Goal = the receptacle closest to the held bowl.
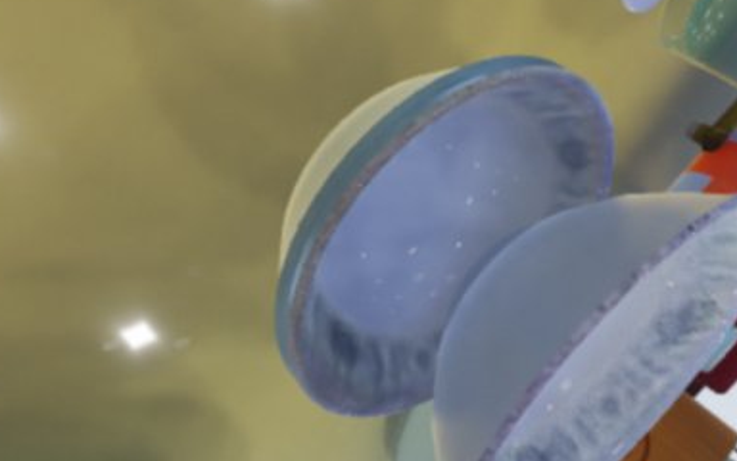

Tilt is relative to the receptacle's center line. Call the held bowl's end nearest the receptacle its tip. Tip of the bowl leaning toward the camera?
No

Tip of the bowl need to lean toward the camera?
Yes

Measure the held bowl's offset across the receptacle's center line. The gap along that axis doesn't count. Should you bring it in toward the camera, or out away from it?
In toward the camera

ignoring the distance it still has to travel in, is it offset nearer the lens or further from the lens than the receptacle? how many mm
further from the lens, 11 mm
